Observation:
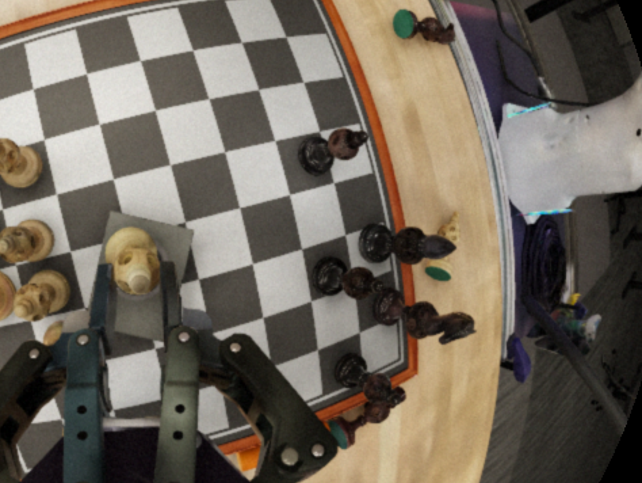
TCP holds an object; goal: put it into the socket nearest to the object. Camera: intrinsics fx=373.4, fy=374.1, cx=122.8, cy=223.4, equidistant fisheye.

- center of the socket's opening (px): (137, 268)
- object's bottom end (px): (130, 252)
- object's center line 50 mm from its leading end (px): (138, 274)
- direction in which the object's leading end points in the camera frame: [-0.05, -0.12, 0.99]
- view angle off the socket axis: 6°
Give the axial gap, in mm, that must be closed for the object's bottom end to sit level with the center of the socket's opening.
Unclear from nearly end-on: about 0 to 16 mm. A look from the side would settle it.
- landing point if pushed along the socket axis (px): (130, 251)
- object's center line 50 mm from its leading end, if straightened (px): (130, 259)
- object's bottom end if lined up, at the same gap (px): (137, 269)
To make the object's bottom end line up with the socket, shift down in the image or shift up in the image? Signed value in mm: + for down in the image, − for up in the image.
9.6
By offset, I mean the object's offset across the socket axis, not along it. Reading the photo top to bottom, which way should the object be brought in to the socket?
Toward the bottom
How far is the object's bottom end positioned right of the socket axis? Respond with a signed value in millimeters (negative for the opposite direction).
-3.8
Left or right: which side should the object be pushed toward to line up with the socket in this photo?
right
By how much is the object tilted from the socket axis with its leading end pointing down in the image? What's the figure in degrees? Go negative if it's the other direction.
-8
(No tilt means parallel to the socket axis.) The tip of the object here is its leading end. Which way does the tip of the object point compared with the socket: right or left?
Left
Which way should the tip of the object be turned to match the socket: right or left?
Right
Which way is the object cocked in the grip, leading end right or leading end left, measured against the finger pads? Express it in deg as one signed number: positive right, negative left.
-8
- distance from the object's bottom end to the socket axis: 10.3 mm
